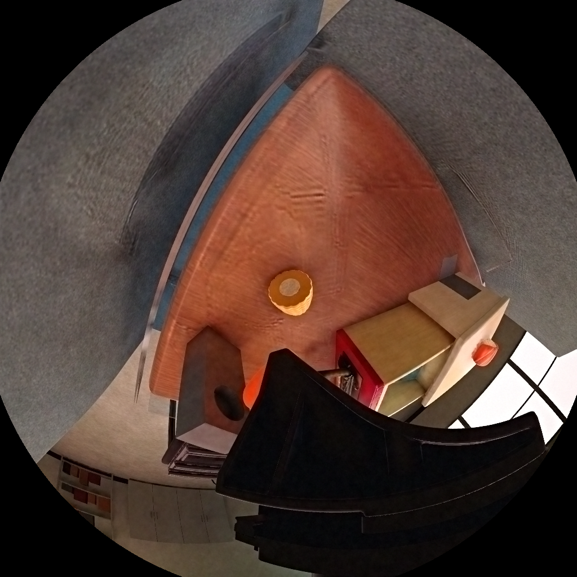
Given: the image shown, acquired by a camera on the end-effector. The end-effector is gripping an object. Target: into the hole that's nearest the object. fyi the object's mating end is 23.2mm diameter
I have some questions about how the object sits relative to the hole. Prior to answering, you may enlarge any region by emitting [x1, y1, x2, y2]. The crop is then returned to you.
[180, 380, 280, 480]
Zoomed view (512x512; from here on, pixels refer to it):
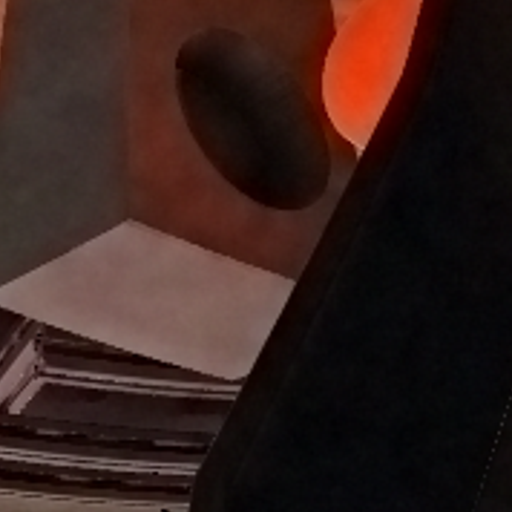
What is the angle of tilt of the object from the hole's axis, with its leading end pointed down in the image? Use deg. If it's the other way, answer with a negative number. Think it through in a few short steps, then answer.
Leading end at [339, 116]
10 mm back along its center line: [398, 85]
If it were straight, that would be at [395, 81]
The difference has a component of 4.7 px down in the image
At about 7.81 px/mm, that's 4.7 / 7.81 = 0.6 mm
Its rear end leans asin(0.6 / 10) = 3° that way, so its leading end points up in the image
So: -3
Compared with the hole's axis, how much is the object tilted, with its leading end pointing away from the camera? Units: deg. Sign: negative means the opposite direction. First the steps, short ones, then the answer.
Leading end at [339, 116]
10 mm back along its center line: [398, 85]
If it were straight, that would be at [395, 81]
The difference has a component of 0.0 px away from the camera
At about 3.68 px/mm, that's 0.0 / 3.68 = 0.0 mm
Its rear end leans asin(0.0 / 10) = 0° that way
So: 0
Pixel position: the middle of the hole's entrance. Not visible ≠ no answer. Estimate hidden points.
[255, 117]
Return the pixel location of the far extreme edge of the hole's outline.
[303, 90]
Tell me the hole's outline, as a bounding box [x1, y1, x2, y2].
[175, 26, 329, 210]
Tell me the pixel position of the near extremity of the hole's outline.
[199, 147]
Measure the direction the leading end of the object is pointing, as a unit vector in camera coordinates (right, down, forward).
[-0.81, 0.58, 0.09]
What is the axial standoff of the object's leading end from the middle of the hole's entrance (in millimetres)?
11.7
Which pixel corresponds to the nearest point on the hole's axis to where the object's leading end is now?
[315, 79]
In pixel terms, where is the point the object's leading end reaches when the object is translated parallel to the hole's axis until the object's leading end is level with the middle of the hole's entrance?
[277, 152]
